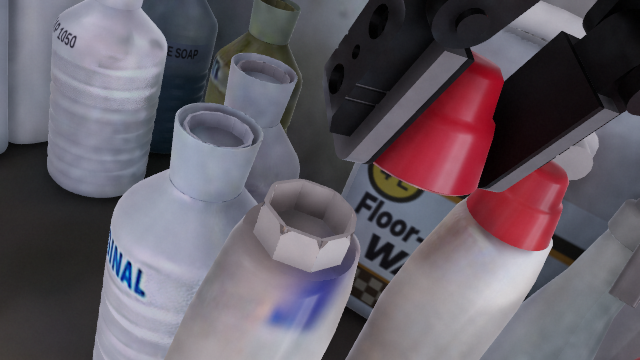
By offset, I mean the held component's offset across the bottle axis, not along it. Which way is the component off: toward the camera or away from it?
Toward the camera, 1.7 mm.
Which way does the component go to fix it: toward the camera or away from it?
Away from the camera, 1.7 mm.
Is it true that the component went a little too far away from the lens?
No
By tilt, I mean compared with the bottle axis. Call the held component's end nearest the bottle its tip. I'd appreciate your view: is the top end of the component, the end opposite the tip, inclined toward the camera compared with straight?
No
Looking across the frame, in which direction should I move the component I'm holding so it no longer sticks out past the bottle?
To the left.
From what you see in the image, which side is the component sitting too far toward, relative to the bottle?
The right
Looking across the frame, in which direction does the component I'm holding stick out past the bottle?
To the right.
